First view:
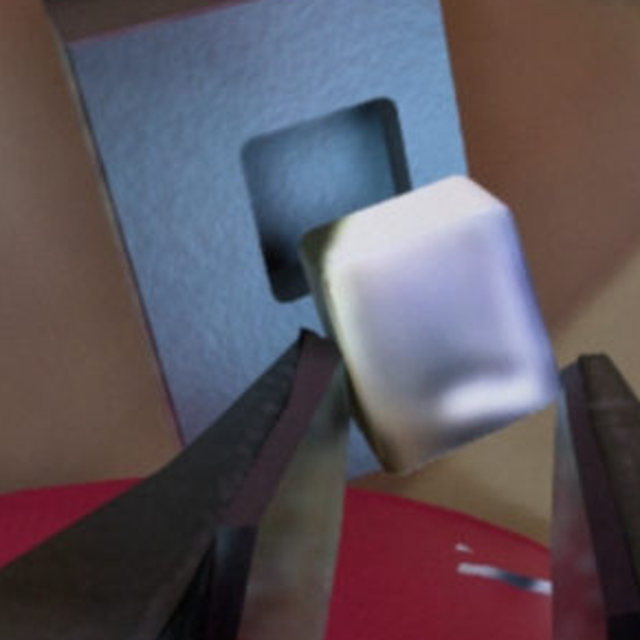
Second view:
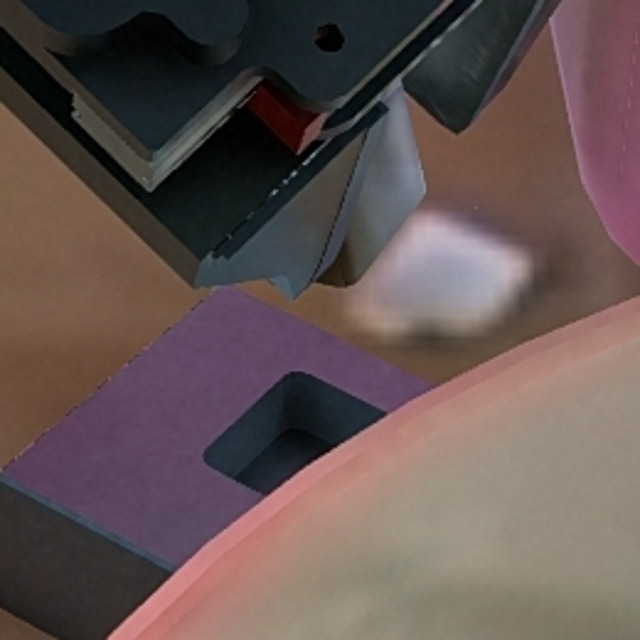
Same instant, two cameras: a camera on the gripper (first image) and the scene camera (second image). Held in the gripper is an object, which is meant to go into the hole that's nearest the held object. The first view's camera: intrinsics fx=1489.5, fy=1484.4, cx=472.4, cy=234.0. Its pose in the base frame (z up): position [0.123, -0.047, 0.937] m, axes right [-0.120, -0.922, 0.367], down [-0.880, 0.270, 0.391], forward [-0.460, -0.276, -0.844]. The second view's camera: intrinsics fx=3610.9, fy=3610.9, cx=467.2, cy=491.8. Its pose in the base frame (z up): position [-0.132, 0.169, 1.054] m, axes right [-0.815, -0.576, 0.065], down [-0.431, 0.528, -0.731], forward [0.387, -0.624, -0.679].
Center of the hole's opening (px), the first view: (333, 201)
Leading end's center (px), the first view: (412, 301)
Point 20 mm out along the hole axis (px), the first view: (385, 268)
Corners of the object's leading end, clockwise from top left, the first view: (289, 232), (469, 169), (528, 366), (356, 431)
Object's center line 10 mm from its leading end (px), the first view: (436, 326)
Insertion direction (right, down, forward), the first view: [-0.37, -0.39, 0.84]
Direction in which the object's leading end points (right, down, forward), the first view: [-0.26, -0.20, 0.94]
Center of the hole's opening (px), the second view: (325, 453)
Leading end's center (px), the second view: (310, 221)
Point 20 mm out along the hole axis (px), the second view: (332, 320)
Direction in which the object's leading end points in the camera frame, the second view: [0.16, 0.77, 0.62]
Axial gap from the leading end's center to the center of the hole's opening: 33.4 mm
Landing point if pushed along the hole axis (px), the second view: (300, 448)
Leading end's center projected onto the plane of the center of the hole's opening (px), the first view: (321, 184)
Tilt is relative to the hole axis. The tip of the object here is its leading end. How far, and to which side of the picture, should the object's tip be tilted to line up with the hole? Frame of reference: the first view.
6° to the left
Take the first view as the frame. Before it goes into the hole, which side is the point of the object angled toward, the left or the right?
It's angled toward the right.
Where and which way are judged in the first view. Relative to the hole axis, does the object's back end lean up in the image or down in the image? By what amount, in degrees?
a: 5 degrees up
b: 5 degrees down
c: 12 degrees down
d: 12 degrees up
d
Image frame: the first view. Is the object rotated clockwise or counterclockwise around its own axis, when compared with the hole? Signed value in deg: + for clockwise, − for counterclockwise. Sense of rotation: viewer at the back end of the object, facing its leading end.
-3
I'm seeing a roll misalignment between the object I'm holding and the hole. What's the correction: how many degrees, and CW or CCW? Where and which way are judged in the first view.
3° CW
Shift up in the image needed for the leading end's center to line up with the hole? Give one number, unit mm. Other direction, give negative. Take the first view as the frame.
-2.5
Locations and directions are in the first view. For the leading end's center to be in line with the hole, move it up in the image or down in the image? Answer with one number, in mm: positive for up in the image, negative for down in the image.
-2.5
